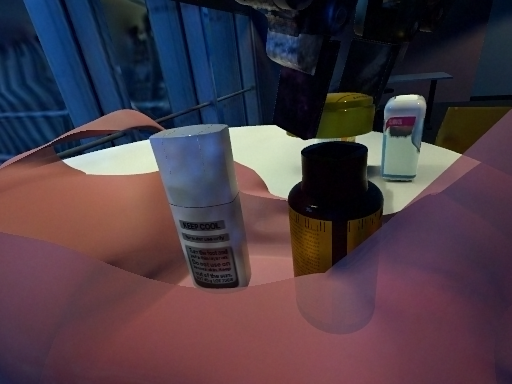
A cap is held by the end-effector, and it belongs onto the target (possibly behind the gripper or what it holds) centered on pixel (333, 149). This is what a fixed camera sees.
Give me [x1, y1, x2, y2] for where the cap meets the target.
[270, 60, 400, 190]
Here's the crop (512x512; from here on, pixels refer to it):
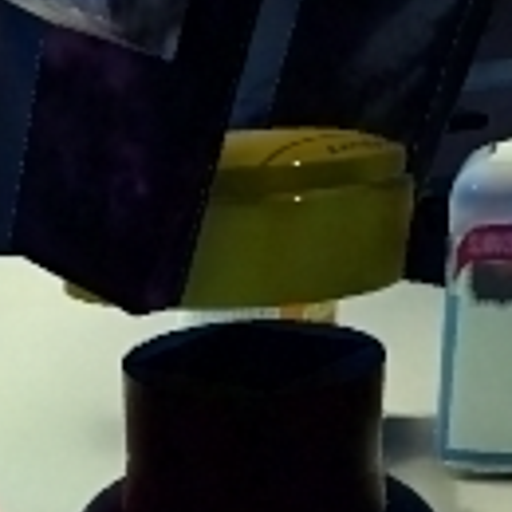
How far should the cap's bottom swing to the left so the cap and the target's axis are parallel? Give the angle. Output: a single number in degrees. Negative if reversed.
-1
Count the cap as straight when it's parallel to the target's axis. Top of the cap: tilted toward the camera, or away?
Away
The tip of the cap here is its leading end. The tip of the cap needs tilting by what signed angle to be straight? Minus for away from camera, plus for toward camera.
-5°
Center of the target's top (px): (249, 354)
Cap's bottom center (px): (227, 279)
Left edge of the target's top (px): (120, 360)
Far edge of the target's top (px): (248, 319)
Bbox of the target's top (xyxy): [121, 318, 387, 397]
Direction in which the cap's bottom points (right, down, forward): [0.08, 0.93, 0.35]
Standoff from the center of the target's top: 9 mm
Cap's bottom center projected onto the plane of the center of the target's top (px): (227, 351)
